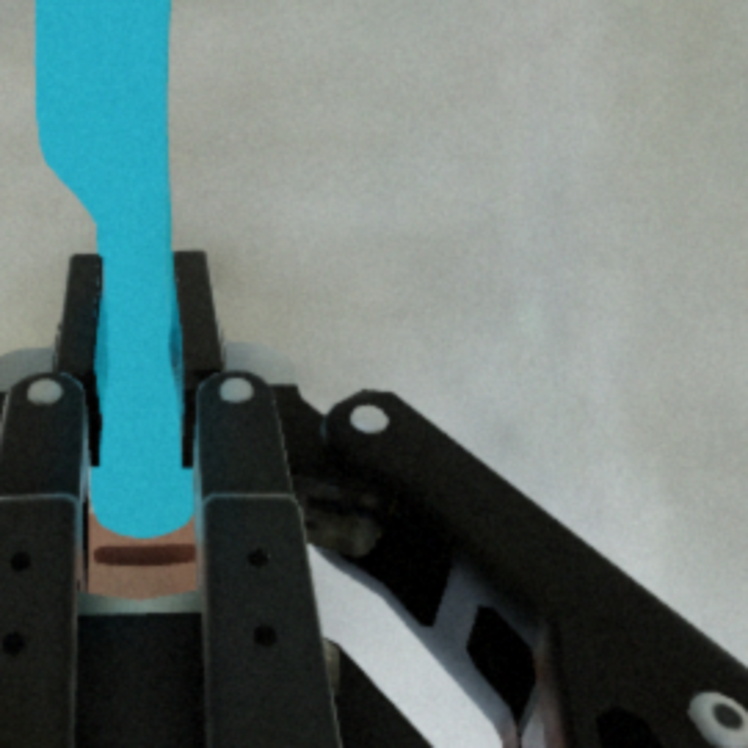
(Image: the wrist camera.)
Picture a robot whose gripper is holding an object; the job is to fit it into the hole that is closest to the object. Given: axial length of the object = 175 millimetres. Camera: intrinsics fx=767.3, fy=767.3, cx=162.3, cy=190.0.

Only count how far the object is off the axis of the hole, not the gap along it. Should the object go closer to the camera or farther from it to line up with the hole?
Closer

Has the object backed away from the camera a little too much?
Yes

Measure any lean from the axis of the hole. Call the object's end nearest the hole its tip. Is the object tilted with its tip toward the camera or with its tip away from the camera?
It's tilted 14° with its tip away from the camera.

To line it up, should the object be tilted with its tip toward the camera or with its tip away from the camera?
Tilt it 14° with its tip toward the camera.
